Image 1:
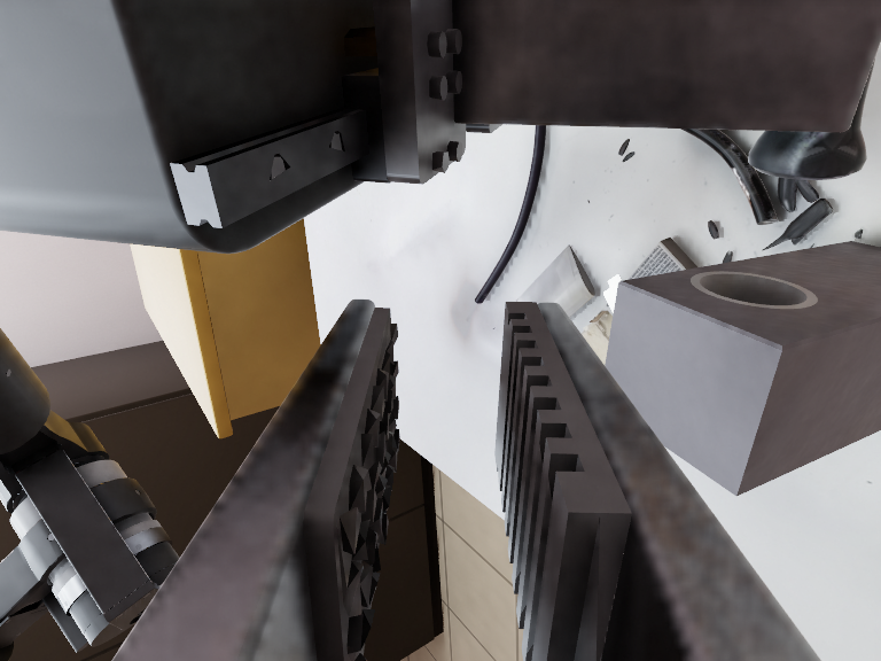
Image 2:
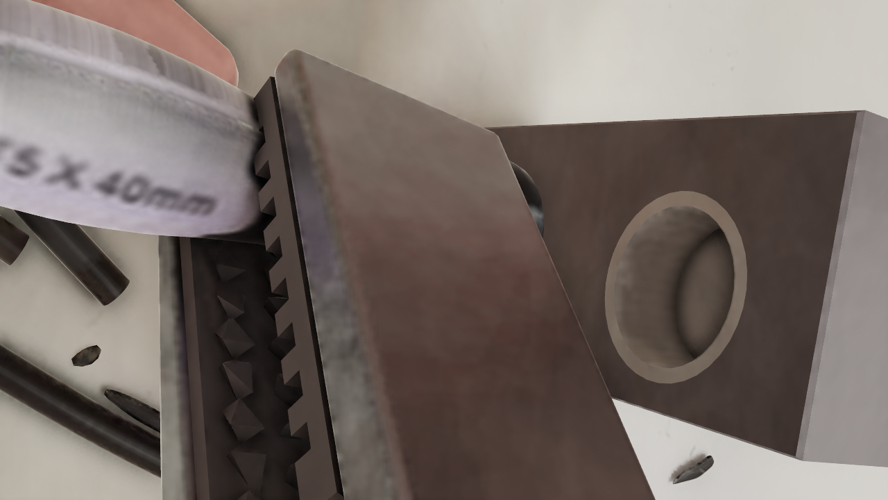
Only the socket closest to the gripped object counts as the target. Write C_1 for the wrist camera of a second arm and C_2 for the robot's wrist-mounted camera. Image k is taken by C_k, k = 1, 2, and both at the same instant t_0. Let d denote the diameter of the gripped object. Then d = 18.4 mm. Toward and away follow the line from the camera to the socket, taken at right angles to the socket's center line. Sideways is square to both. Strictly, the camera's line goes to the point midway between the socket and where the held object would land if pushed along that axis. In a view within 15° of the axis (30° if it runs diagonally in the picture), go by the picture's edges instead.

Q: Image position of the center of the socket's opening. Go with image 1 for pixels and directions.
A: (751, 288)
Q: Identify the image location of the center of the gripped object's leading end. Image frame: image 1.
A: (801, 170)
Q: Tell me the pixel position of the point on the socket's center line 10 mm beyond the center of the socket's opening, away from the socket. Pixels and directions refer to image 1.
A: (764, 240)
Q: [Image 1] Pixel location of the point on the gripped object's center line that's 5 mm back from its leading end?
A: (808, 143)
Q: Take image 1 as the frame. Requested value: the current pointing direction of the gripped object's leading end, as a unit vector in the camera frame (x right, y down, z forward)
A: [0.08, 0.86, 0.50]
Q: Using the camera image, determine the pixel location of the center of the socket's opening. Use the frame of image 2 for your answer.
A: (670, 286)
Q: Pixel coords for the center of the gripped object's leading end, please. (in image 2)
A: (492, 244)
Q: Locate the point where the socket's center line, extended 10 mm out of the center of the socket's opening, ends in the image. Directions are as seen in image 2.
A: (605, 273)
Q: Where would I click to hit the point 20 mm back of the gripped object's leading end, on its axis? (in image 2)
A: (342, 201)
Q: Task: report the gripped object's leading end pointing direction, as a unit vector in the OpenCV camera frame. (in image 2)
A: [0.75, 0.20, 0.62]
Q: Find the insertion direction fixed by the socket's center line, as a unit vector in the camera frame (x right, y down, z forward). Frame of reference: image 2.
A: [0.84, 0.16, 0.51]
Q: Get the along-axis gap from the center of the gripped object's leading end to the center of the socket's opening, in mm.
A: 23
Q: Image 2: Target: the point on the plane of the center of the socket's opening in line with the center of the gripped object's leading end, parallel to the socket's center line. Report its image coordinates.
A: (647, 275)
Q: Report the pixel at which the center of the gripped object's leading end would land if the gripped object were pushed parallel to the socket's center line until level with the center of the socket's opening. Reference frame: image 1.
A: (768, 286)
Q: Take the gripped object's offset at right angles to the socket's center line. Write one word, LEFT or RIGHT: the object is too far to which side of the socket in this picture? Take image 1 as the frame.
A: RIGHT
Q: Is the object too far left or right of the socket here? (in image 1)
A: right
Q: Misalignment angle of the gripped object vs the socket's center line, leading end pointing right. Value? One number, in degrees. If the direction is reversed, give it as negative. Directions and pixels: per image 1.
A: 1
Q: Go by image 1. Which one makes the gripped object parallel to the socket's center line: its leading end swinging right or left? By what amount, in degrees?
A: 1° left
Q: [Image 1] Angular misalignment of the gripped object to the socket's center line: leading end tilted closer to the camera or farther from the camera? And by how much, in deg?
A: 8° farther
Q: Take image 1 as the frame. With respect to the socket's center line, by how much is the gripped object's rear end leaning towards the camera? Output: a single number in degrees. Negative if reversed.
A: 8
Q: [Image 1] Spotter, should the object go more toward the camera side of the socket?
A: Yes
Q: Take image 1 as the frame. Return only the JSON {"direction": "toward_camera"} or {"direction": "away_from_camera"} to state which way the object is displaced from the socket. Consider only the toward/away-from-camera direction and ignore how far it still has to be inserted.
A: {"direction": "away_from_camera"}
